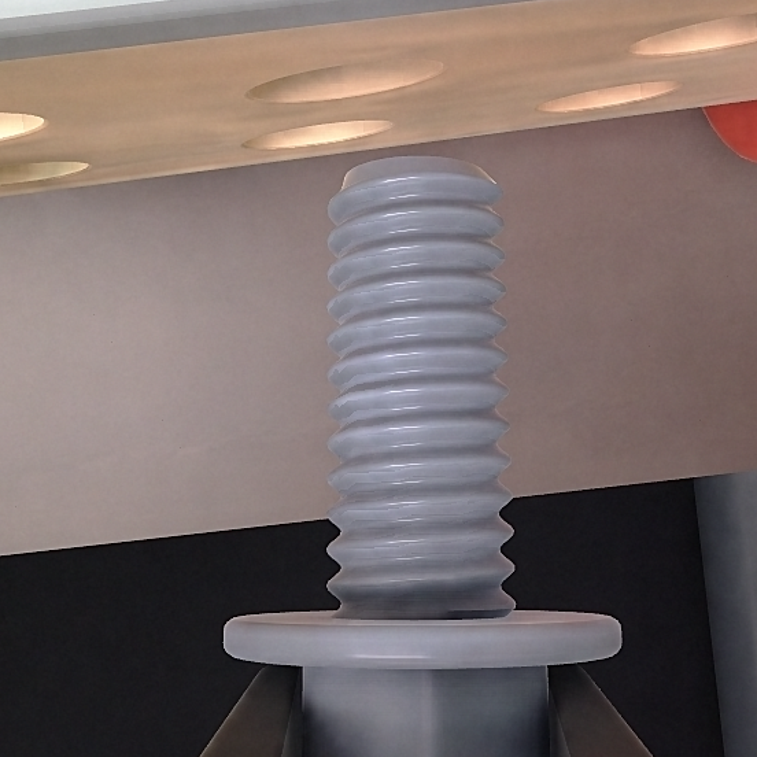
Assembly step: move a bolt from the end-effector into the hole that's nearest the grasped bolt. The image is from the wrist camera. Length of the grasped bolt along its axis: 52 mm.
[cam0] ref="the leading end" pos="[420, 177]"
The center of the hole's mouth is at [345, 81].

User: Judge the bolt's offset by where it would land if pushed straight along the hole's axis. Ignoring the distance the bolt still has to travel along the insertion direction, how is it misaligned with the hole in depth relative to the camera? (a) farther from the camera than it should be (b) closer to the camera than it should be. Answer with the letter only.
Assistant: a
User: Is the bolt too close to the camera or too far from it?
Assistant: Too far
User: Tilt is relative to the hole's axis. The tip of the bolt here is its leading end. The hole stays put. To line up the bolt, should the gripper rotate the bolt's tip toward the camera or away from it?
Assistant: Rotate the tip 13° toward the camera.
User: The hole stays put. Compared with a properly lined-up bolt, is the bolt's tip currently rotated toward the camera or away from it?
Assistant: The tip is rotated 13° away from the camera.
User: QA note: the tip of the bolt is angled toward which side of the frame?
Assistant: Right
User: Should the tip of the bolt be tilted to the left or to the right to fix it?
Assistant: The tip should be tilted to the left.
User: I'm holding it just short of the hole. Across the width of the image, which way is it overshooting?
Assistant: To the right.
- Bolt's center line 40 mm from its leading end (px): [426, 634]
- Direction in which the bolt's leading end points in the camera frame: [-0.01, -0.98, 0.21]
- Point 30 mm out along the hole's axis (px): [394, 419]
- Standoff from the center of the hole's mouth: 9.0 mm
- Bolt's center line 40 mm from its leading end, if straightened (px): [482, 614]
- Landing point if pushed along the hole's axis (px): [406, 79]
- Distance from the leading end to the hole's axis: 6.4 mm
